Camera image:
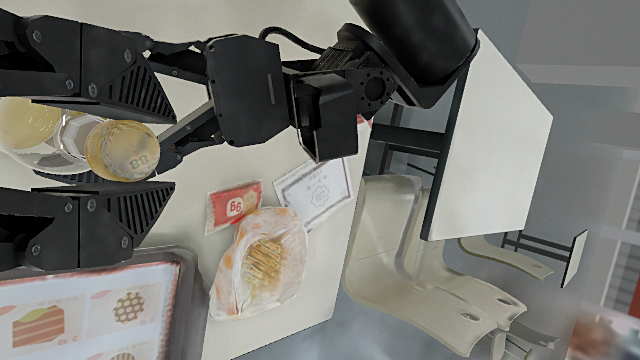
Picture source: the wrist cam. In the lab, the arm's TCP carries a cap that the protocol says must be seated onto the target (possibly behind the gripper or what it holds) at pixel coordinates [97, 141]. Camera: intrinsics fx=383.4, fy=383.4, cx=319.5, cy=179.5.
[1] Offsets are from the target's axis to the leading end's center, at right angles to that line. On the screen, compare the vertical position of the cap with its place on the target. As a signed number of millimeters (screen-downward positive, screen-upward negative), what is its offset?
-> +1.4 mm

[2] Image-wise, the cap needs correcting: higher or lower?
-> Higher

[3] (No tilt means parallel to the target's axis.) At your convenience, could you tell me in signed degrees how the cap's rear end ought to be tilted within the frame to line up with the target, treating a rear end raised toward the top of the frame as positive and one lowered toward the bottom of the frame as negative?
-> -7°

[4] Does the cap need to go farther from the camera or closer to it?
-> Closer to the camera, by 3.6 mm.

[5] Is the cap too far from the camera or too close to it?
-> Too far from the camera, by 3.6 mm.

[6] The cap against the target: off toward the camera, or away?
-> away
